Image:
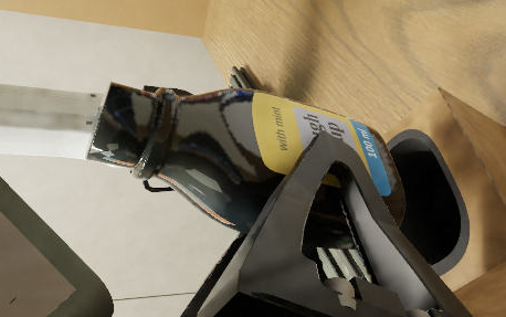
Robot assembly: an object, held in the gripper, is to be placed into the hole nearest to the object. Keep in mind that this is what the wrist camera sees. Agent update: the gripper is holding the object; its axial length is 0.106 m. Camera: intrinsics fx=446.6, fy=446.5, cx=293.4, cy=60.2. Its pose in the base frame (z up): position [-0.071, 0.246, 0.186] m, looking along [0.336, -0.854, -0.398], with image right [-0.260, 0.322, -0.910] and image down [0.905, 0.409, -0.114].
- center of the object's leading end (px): [374, 184]
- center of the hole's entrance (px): [415, 196]
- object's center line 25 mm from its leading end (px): [321, 172]
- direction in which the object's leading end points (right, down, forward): [0.86, 0.30, 0.42]
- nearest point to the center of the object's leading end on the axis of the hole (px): [371, 178]
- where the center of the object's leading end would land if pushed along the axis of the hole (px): [418, 202]
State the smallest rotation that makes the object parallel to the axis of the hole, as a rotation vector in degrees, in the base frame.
[-1, -8, -1]
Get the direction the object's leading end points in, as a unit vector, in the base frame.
[0.19, 0.04, -0.98]
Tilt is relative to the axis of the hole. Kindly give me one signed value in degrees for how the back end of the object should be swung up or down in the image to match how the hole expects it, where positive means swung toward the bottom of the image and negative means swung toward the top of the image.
-7°
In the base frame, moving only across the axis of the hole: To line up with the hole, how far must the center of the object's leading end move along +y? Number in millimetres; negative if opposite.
-3
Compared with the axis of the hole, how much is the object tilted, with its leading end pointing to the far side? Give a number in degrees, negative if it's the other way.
-5
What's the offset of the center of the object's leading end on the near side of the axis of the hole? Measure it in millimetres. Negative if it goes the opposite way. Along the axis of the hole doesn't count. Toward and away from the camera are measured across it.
3
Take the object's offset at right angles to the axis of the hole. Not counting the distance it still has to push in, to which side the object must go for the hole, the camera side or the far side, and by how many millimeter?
To the far side, 3 mm.
